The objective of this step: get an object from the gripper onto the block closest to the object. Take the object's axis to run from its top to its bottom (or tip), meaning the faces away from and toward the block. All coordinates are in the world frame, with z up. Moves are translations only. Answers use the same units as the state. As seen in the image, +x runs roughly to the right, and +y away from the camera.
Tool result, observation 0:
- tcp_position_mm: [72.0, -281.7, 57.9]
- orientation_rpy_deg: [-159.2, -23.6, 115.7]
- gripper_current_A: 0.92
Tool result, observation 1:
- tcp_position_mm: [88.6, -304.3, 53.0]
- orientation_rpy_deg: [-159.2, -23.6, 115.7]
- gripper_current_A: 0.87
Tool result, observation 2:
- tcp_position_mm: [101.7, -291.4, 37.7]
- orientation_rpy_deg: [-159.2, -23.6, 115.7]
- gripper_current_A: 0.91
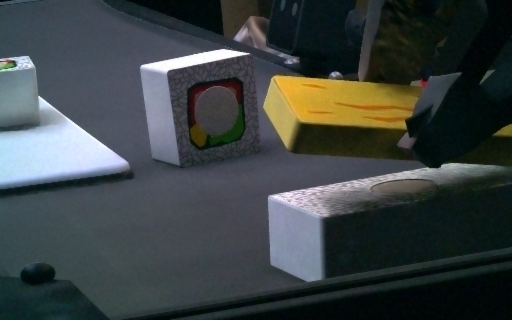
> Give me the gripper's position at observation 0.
[72.0, -281.7, 57.9]
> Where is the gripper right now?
[101.7, -291.4, 37.7]
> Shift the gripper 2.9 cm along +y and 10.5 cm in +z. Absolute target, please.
[101.7, -262.4, 142.7]
